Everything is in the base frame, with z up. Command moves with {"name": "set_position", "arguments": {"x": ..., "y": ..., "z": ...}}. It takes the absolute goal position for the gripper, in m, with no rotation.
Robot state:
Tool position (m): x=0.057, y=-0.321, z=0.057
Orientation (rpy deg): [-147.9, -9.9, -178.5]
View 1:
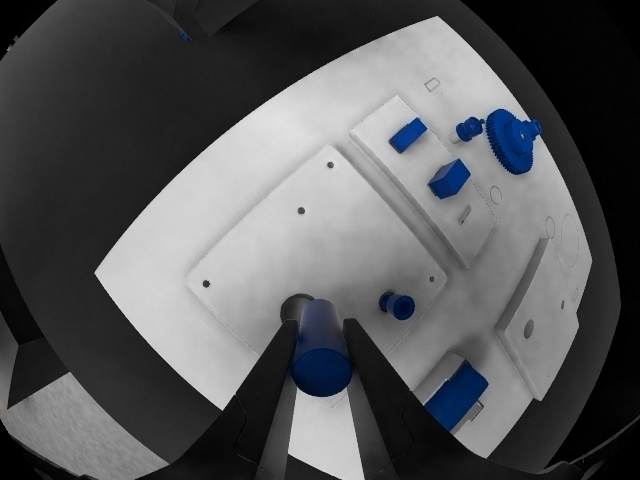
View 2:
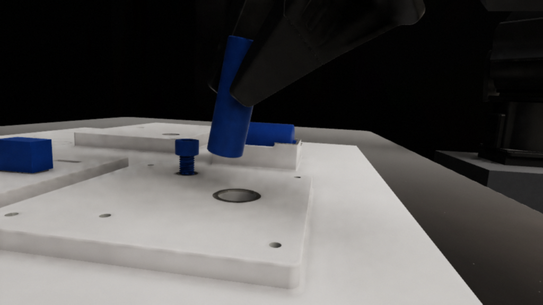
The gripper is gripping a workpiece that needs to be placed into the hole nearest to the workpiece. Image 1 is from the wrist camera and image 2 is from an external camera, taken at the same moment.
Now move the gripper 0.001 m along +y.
{"name": "set_position", "arguments": {"x": 0.057, "y": -0.320, "z": 0.057}}
